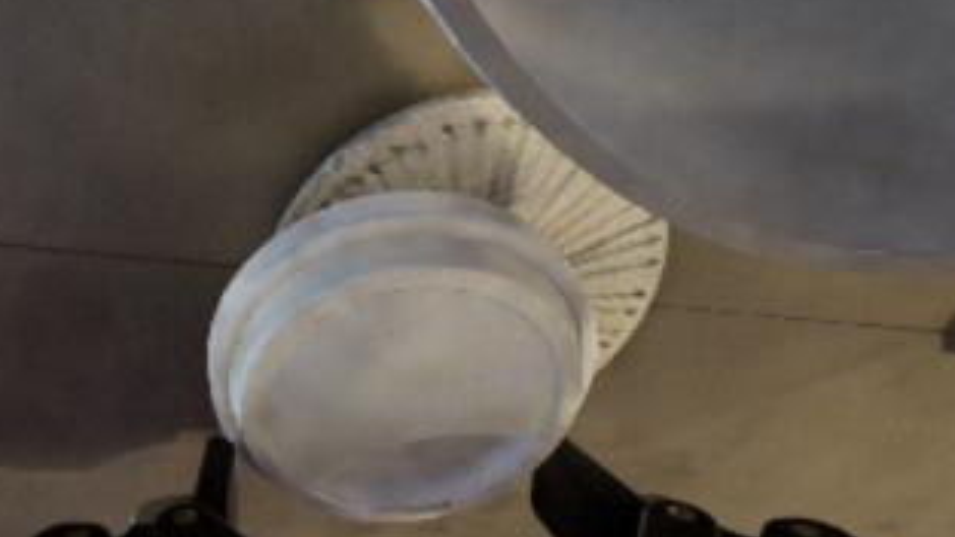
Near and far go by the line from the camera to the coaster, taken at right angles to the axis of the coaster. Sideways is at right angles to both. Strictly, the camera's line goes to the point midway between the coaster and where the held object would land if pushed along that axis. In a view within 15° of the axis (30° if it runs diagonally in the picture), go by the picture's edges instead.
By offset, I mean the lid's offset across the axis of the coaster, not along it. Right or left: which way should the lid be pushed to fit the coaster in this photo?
It should be pushed to the right.

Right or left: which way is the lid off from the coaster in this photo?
It's off to the left.

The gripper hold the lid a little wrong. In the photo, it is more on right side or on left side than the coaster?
Left side

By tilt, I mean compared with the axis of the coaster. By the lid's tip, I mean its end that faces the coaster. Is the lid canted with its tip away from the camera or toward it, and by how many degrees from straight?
Tip away from the camera, 2°

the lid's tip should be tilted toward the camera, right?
yes

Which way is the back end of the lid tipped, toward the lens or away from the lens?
Toward the lens

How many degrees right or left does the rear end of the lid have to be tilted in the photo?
3° right.
